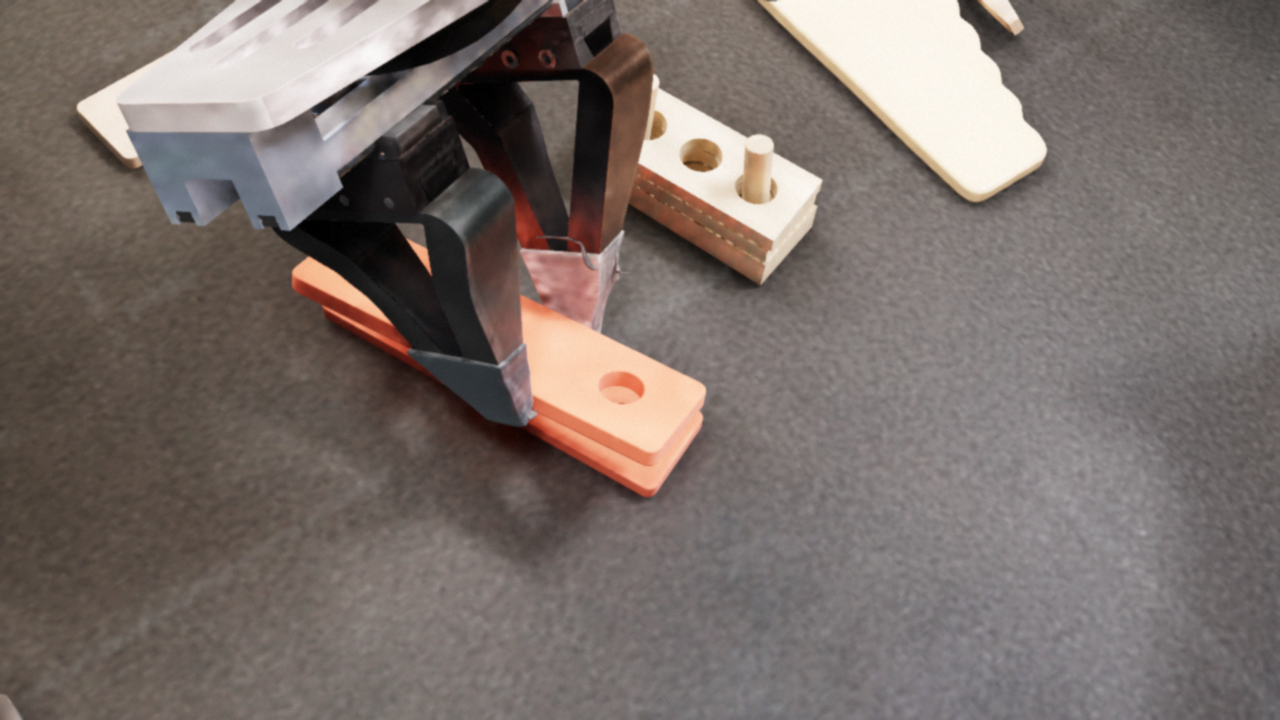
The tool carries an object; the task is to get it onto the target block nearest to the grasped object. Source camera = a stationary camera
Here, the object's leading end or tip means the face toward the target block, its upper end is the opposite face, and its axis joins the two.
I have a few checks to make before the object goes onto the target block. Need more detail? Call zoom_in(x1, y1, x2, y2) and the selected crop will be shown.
zoom_in(140, 20, 840, 720)
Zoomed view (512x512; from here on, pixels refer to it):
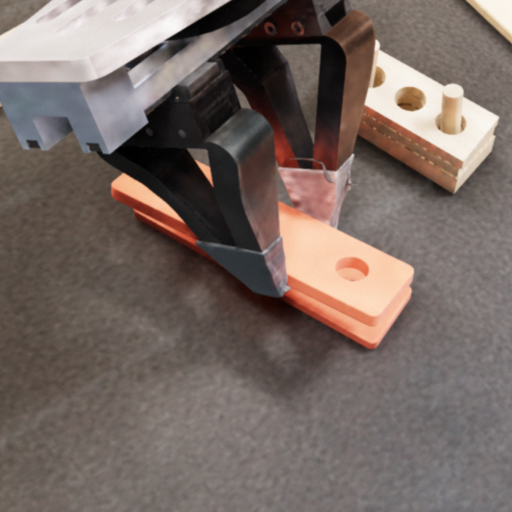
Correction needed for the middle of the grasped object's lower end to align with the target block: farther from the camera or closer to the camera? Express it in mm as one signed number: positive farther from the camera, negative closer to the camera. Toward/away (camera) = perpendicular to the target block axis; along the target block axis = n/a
13
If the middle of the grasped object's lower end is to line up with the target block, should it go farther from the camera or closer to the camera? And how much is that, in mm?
13 mm farther
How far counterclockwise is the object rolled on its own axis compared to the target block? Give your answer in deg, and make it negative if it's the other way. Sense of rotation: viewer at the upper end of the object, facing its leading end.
0
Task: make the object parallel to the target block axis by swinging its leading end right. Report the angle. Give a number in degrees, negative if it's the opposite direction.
4
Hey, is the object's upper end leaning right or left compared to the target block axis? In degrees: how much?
4° right
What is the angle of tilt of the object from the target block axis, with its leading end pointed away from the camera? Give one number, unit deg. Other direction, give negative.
-13
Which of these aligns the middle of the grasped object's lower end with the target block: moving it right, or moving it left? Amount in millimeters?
4 mm right
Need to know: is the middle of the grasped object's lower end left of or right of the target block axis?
left
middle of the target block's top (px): [270, 248]
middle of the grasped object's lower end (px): [259, 237]
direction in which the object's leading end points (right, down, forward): [-0.13, 0.72, 0.69]
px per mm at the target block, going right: 2.6
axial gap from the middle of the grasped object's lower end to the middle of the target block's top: 27 mm
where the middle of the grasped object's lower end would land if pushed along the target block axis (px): [259, 277]
